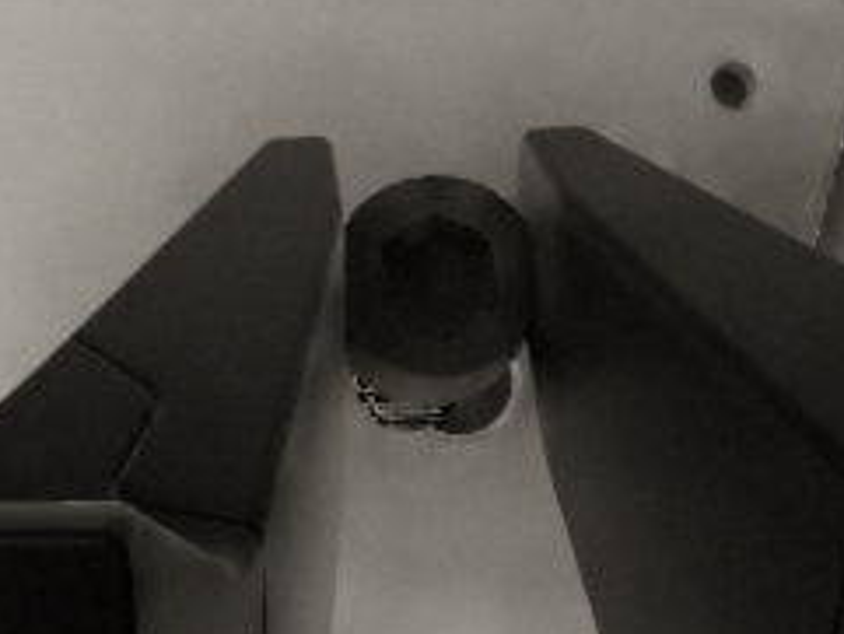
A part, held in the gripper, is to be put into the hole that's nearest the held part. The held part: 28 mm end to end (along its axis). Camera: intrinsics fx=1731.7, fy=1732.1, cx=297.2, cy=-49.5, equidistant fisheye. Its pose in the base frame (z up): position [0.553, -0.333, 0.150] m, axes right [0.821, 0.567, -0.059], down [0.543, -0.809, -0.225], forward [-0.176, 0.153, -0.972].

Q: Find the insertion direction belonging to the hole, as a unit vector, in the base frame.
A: [0.00, 0.00, -1.00]

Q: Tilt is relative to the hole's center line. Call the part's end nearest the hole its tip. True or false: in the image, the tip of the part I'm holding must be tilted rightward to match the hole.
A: True

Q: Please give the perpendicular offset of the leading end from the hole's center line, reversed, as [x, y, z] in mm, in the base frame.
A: [4.0, 2.0, 0.0]

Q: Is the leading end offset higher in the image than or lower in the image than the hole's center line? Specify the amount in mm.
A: higher, 0.6 mm

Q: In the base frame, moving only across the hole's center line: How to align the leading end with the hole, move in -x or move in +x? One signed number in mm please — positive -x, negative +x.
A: -4.0

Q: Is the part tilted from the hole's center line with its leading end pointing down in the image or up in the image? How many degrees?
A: down, 14°
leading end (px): (405, 378)
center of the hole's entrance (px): (462, 383)
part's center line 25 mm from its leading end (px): (433, 288)
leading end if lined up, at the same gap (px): (465, 385)
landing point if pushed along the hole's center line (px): (405, 377)
